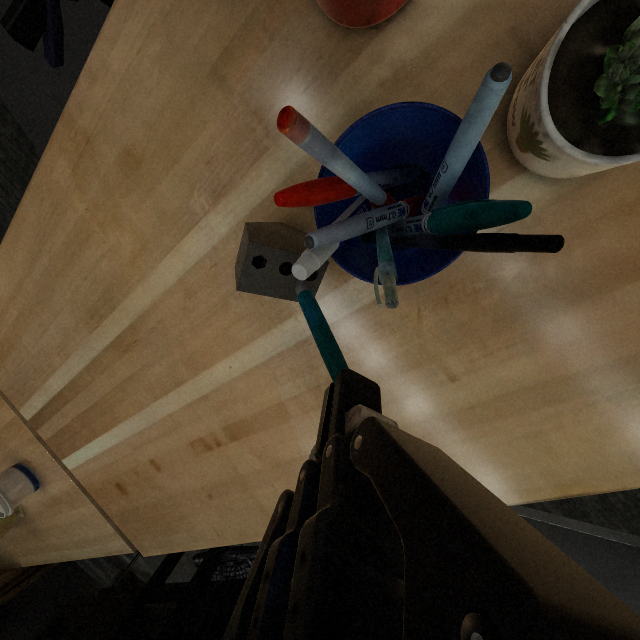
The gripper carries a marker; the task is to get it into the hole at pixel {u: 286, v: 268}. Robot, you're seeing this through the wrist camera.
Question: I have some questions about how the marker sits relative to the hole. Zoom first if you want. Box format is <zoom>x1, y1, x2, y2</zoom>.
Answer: <zoom>240, 240, 340, 340</zoom>
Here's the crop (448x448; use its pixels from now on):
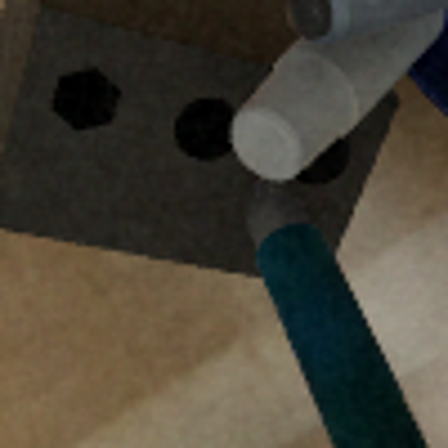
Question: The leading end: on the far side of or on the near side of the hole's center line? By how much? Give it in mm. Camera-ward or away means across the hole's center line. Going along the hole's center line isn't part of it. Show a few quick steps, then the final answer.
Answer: Leading end at (259, 181), hole at (208, 129)
Gap along the axis ≈ 10.5 mm
Pushed straight in, it lands at (245, 149)
Its miss has a component of 33.0 px to the far side
Scale that way ≈ 5.79 px/mm
Offset = 33.0 / 5.79 = 5.7 mm
=> far side, 5.7 mm
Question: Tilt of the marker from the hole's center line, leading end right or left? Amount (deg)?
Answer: left, 1°
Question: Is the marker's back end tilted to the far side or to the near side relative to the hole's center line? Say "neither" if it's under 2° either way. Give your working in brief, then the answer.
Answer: If it were straight, the marker would be seen about 31° from end-on
It's seen about 45° from end-on
Its back end leans 45 - 31 = 14° to the far side, so its leading end points to the near side
=> far side
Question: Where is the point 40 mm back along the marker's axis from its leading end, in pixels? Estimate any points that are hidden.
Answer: (350, 382)
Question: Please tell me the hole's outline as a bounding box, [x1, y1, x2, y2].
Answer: [174, 97, 241, 160]
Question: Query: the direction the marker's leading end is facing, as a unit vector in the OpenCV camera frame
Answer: [-0.35, -0.74, 0.58]
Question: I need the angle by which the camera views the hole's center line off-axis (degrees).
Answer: 28°
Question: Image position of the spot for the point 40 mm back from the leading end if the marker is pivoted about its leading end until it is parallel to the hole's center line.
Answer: (328, 335)
